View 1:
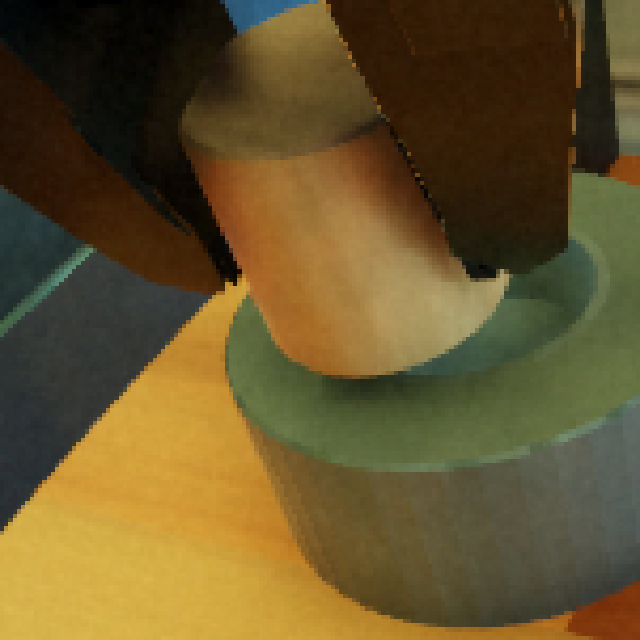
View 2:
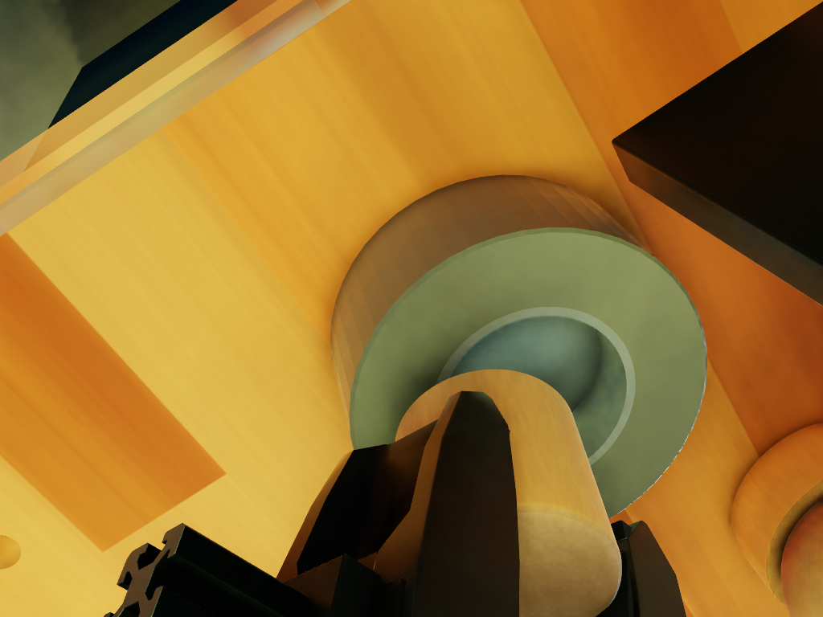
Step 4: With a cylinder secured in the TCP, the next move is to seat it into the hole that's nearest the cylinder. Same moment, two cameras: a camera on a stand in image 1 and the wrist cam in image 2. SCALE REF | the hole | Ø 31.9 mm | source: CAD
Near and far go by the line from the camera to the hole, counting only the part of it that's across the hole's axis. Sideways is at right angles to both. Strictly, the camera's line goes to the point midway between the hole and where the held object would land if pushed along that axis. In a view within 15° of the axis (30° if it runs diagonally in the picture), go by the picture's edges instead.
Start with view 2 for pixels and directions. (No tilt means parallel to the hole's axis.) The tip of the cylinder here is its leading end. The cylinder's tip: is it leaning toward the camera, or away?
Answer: toward

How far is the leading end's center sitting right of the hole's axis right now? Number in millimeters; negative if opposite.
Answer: -9.9

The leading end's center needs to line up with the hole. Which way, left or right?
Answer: right

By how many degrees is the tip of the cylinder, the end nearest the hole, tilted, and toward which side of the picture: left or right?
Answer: 9° to the right

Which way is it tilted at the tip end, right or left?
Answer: right
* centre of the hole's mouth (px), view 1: [465, 290]
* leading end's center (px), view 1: [386, 282]
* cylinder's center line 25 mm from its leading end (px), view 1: [323, 103]
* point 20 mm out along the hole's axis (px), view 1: [433, 146]
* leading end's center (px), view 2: [485, 442]
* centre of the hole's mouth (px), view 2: [534, 403]
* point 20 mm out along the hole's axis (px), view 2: [575, 472]
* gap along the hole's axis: 7.5 mm
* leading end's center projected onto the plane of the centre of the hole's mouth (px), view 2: [473, 417]
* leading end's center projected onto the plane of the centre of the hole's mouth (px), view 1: [401, 334]

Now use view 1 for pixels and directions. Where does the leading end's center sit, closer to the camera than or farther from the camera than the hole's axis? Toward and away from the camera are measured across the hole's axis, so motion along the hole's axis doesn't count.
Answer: closer

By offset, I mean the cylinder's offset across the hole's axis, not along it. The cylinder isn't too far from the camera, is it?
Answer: No, it isn't.

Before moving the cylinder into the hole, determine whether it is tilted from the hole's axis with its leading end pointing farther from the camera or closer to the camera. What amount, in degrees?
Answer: farther, 9°
